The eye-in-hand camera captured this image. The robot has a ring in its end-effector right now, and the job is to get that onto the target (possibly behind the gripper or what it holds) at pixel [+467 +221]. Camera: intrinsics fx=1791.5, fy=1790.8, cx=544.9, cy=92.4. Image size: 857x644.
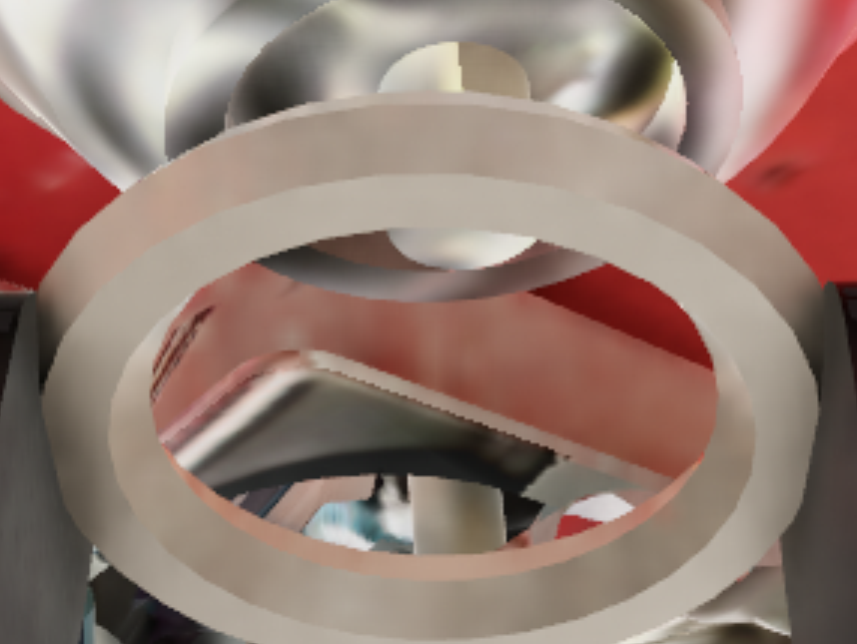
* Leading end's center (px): (437, 372)
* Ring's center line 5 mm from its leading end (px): (435, 449)
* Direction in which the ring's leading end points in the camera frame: [-0.02, -0.64, 0.77]
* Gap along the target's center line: 3.5 mm
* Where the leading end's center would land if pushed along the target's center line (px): (432, 315)
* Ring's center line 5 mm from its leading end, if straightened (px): (444, 457)
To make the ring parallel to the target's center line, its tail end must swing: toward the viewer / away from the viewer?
Away
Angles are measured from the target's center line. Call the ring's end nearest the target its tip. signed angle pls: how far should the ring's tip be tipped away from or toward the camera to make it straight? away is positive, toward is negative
-9°
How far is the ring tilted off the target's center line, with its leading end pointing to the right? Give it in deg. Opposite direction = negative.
5
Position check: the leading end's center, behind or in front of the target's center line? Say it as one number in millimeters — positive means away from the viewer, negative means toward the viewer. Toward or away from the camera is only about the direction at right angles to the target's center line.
7.9
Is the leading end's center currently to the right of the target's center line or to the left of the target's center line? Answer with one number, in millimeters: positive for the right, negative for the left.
-2.2
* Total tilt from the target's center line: 10°
